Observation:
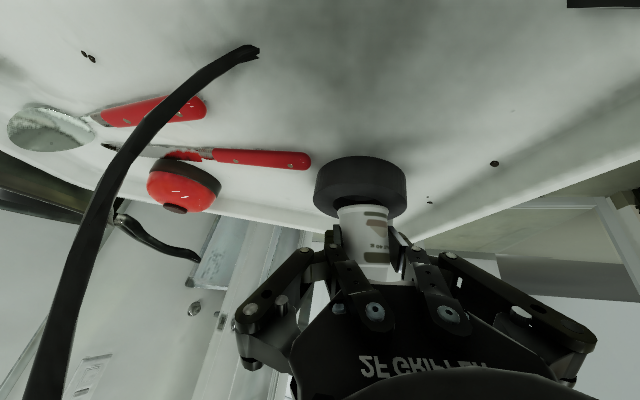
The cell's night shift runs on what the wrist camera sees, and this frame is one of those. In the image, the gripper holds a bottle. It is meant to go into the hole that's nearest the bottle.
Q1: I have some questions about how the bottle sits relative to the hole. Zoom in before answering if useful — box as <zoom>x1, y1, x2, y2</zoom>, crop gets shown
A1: <zoom>260, 150, 410, 300</zoom>
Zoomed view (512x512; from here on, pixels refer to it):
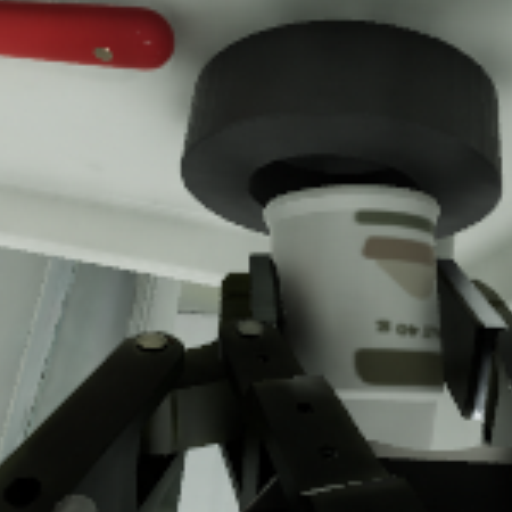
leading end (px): (348, 208)
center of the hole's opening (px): (332, 194)
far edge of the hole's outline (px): (331, 226)
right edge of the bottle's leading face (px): (437, 206)
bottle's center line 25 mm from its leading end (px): (353, 307)
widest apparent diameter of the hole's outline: 175 px
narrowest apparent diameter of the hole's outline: 71 px
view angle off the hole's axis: 66°
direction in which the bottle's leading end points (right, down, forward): [0.03, -0.95, 0.30]
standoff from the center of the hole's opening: 6.3 mm
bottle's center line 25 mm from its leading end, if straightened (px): (343, 304)
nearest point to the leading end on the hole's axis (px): (330, 216)
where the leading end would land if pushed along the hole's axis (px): (350, 186)
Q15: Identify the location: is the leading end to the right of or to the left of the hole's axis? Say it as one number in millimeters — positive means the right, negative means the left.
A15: 4.5
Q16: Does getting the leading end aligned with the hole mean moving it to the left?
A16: yes
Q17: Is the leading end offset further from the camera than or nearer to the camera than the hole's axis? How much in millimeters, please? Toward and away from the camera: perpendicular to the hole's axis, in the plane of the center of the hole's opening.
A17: Hard to tell from this view: probably between 12.0 mm nearer and 2.0 mm nearer. A closer look or another angle would help.
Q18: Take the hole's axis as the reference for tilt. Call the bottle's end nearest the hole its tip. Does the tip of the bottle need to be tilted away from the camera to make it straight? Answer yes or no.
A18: yes
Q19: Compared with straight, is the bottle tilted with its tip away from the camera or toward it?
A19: It's tilted with its tip toward the camera.
